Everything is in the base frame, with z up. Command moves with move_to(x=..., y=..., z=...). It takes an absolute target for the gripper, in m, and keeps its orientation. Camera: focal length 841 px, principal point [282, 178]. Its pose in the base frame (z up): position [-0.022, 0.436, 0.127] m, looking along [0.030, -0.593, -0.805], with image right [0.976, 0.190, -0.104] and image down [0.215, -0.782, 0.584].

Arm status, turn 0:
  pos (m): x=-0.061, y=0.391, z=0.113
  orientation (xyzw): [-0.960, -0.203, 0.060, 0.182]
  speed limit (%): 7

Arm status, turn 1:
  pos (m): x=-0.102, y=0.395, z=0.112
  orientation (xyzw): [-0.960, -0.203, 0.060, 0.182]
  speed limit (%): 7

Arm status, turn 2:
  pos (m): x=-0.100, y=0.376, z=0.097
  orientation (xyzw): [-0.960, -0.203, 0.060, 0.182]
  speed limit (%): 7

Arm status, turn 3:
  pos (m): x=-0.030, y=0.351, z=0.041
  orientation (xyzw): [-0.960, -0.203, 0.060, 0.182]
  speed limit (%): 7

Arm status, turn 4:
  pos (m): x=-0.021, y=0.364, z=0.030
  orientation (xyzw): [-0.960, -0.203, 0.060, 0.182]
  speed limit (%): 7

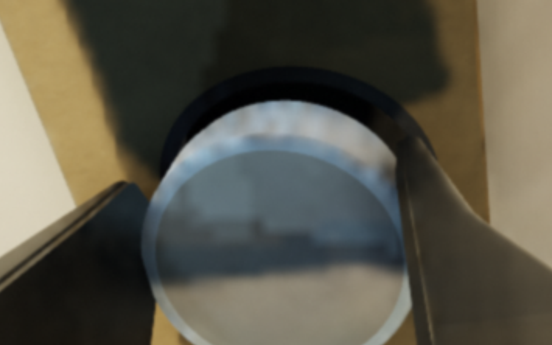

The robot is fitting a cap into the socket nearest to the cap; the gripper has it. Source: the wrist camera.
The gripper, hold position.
move_to(x=-0.021, y=0.364, z=0.030)
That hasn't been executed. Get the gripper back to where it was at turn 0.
move_to(x=-0.061, y=0.391, z=0.113)
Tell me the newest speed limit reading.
7%
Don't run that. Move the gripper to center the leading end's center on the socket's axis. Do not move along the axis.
move_to(x=-0.020, y=0.361, z=0.030)
